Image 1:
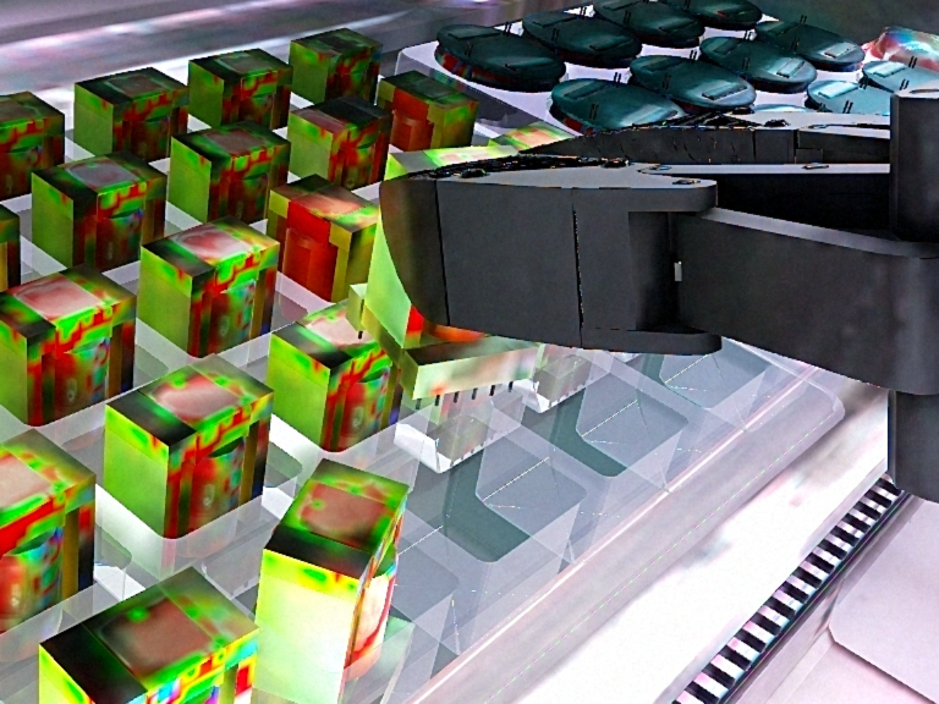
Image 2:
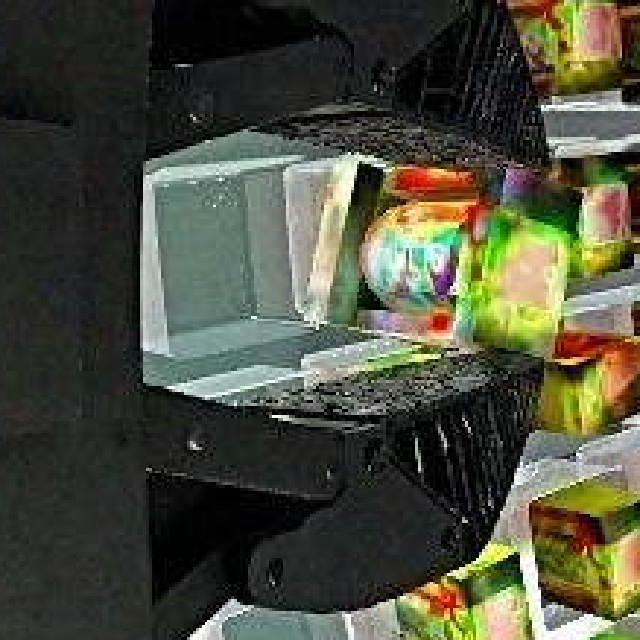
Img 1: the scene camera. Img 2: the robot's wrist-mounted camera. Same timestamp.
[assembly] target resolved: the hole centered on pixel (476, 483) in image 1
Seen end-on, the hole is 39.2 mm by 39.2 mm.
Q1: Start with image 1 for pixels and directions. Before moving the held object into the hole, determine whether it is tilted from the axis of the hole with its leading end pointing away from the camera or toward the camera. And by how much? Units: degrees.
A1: 0°
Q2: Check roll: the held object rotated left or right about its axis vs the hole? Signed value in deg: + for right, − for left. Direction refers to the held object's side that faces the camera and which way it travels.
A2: -20
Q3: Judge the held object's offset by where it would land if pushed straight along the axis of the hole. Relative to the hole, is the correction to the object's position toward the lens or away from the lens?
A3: Toward the lens
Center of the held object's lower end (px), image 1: (433, 364)
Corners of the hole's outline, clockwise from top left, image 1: (357, 473), (466, 412), (591, 493), (488, 566)
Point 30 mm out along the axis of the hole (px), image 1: (500, 381)
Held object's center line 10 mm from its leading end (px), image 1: (440, 329)
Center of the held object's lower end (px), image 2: (372, 259)
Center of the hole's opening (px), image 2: (241, 255)
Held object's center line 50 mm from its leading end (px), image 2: (522, 263)
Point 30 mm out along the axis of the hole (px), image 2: (307, 255)
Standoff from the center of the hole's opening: 20.7 mm
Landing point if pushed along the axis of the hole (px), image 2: (324, 259)
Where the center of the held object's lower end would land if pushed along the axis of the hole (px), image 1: (419, 432)
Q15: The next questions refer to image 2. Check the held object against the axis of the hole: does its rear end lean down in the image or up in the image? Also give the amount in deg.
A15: 0°
